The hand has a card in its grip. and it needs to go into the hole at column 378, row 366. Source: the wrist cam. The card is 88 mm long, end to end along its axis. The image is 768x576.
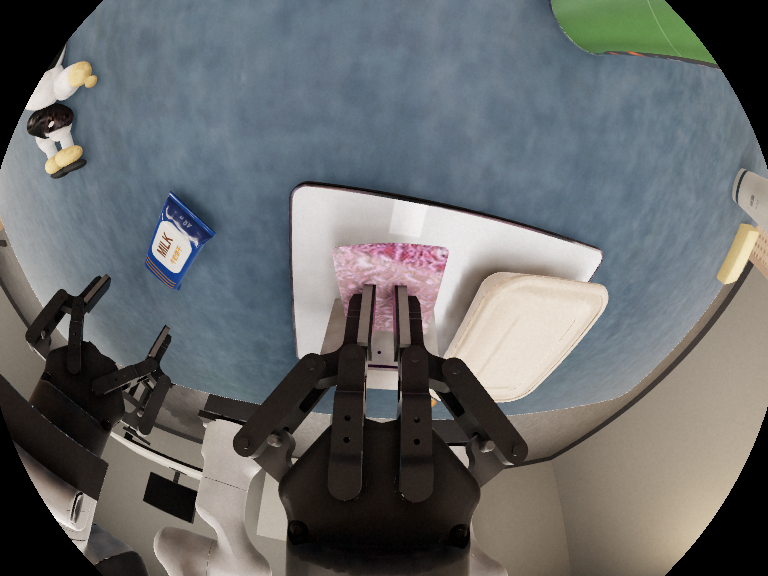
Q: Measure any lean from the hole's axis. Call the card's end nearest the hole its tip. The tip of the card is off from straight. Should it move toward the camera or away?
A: toward
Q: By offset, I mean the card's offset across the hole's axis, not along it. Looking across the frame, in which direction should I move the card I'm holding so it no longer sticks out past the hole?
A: To the left.
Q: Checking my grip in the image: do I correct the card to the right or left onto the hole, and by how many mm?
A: Left, 7 mm
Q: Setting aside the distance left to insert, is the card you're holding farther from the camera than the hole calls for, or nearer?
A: Farther
